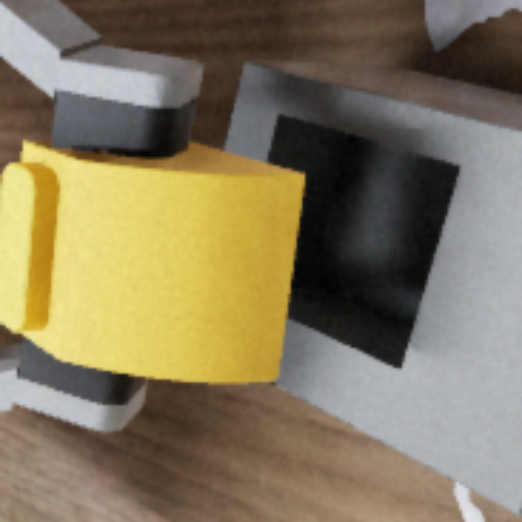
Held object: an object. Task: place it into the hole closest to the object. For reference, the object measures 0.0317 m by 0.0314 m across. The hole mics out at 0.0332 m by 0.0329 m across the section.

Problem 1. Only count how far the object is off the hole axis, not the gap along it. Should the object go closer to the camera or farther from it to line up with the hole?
Closer

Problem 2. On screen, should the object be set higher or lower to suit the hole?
higher

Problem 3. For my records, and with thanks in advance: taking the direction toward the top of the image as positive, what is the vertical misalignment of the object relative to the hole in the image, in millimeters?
-1.3 mm

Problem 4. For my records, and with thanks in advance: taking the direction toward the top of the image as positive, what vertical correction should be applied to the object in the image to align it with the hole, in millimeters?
+1.3 mm

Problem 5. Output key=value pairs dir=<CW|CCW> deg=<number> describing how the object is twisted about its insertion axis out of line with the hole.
dir=CCW deg=5

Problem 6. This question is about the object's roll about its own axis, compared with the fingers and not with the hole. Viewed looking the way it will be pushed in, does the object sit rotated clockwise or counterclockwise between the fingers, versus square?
counterclockwise

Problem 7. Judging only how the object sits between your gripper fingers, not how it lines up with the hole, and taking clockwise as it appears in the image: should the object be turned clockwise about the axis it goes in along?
Yes

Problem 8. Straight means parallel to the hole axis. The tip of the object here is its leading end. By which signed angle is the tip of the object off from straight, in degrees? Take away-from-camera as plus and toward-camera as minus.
-12°

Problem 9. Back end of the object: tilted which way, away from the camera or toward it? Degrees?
Away from the camera, 12°
